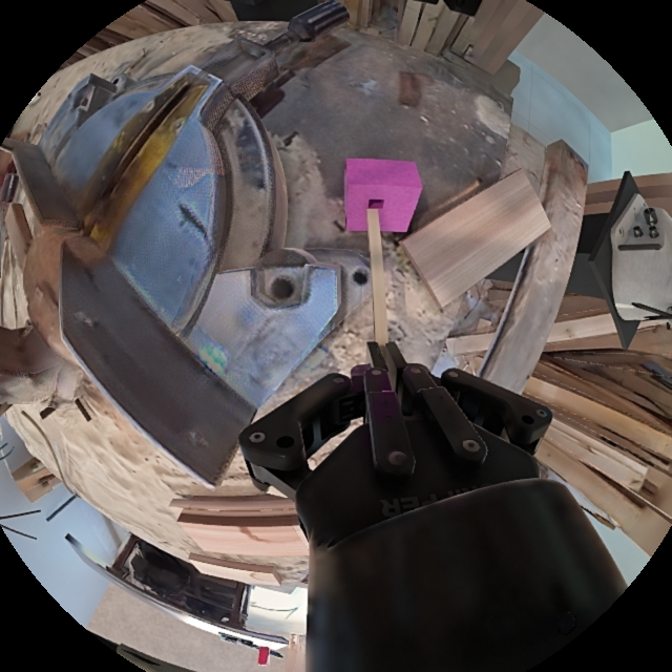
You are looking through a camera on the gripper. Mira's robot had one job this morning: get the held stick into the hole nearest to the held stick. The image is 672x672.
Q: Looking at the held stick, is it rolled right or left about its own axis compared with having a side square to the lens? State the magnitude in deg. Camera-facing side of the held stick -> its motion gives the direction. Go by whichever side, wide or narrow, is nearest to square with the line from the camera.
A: Hard to tell from this view: probably between 0 deg and 35 deg right. A closer look or another angle would help.
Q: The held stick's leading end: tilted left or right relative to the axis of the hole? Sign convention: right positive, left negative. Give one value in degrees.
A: +1
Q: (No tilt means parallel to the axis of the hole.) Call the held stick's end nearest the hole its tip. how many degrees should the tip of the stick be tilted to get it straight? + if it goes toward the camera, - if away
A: -6°
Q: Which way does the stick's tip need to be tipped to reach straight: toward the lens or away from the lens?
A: Away from the lens, by 6°.
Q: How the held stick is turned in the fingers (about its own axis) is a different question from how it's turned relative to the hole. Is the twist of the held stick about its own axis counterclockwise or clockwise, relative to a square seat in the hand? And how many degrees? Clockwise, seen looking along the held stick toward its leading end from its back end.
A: Can't tell exactly from this view: somewhere between 25 deg clockwise and 10 deg counterclockwise. I'd look again from closer, or from another side.
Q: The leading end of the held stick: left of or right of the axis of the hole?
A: Left
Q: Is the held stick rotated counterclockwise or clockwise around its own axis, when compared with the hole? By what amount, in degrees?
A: Unclear from this view: somewhere between 4 deg clockwise and 32 deg counterclockwise. A closer look or another angle would help.
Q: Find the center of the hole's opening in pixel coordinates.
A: [376, 203]
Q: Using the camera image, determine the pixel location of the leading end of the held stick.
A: [371, 211]
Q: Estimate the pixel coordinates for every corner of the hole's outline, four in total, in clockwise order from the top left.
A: [369, 199], [384, 199], [382, 208], [368, 208]
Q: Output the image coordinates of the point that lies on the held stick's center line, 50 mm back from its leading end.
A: [377, 272]
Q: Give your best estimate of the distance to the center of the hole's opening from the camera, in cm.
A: 20.5 cm
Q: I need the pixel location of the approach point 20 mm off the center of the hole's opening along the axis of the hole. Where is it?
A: [378, 224]
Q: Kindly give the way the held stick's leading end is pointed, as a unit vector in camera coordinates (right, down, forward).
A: [-0.02, -0.99, 0.14]
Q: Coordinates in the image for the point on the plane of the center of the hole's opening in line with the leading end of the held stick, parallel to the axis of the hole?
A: [371, 207]
